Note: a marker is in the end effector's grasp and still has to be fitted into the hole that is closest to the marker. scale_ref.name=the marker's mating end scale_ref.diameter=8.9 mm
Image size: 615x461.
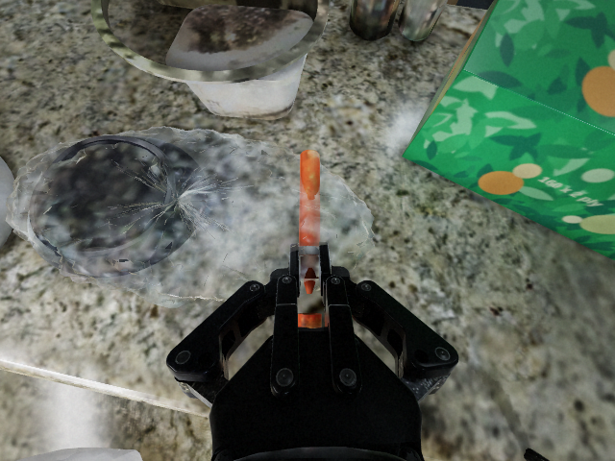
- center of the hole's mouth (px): [309, 313]
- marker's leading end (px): [309, 293]
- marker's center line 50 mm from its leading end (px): [309, 229]
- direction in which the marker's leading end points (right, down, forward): [0.00, 0.98, -0.18]
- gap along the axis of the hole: 15.2 mm
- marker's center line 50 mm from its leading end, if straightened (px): [310, 230]
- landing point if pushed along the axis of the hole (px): [309, 314]
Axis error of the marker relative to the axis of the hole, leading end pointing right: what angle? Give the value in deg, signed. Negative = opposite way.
0
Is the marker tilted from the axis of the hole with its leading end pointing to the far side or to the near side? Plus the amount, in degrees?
far side, 5 degrees
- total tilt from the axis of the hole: 5 degrees
